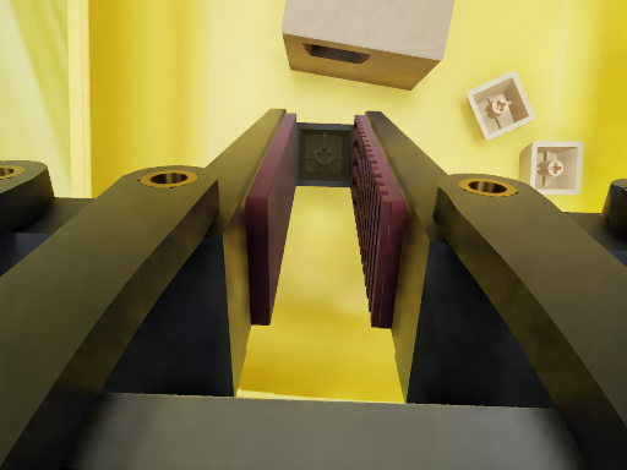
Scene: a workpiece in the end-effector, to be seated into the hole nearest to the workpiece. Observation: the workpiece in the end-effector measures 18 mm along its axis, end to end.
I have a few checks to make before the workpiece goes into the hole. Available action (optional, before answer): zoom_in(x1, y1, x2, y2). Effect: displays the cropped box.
zoom_in(250, 0, 490, 240)
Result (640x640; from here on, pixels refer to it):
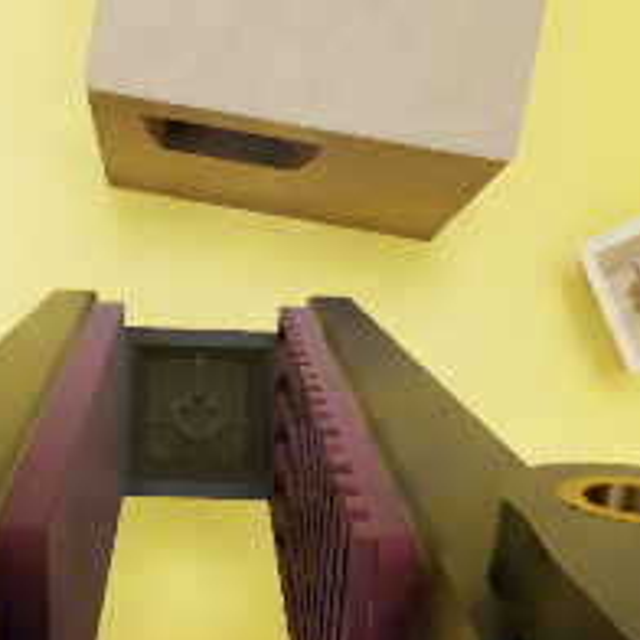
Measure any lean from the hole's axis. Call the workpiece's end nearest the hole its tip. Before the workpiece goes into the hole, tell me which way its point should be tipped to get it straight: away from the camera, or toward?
Toward
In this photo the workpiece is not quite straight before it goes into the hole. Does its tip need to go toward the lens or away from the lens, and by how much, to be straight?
Toward the lens, 4.9°
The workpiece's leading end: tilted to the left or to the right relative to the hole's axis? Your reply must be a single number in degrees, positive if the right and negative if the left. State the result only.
-7.7
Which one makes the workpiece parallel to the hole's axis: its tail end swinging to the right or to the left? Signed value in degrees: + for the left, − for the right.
7.7
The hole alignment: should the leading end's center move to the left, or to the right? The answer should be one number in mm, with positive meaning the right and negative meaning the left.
-0.3
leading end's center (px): (200, 336)
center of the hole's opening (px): (229, 145)
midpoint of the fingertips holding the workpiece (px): (198, 408)
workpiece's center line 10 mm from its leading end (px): (197, 427)
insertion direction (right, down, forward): [0.17, -0.98, -0.11]
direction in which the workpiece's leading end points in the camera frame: [0.03, -1.00, -0.03]
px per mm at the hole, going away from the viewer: 2.7
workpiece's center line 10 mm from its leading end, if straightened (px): (185, 426)
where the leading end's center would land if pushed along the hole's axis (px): (232, 144)
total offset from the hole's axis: 0.7 mm
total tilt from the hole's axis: 9.1°
